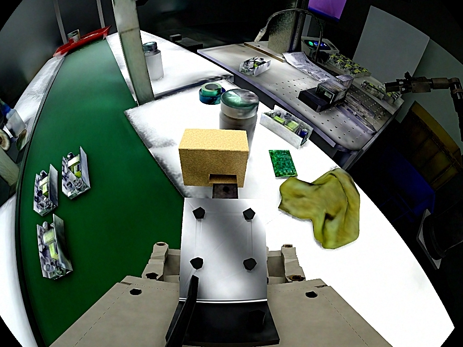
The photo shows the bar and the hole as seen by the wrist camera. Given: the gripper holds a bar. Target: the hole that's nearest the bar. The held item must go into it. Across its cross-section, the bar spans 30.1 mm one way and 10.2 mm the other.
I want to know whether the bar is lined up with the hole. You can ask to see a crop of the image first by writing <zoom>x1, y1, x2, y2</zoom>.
<zoom>190, 150, 290, 250</zoom>
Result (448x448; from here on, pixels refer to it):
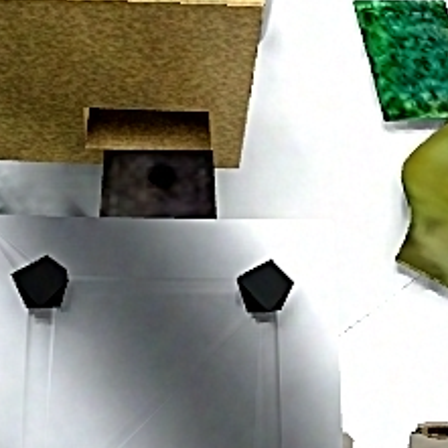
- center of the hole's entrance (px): (149, 130)
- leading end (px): (158, 162)
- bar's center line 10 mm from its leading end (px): (158, 189)
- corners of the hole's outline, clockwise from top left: (83, 107), (215, 112), (211, 152), (85, 148)
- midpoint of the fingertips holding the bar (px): (157, 407)
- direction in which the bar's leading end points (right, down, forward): [-0.02, -0.68, 0.73]
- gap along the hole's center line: 4.3 mm
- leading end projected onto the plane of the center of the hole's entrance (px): (158, 151)
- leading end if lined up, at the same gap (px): (148, 141)
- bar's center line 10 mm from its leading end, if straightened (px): (158, 189)

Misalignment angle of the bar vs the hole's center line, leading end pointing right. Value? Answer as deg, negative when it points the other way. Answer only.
0

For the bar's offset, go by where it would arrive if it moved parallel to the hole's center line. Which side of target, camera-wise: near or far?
Far.

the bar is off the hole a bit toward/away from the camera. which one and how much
away, 8.2 mm

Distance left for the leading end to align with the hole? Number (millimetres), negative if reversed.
2.9

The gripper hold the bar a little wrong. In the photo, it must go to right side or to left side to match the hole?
Left side
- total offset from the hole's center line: 8.7 mm
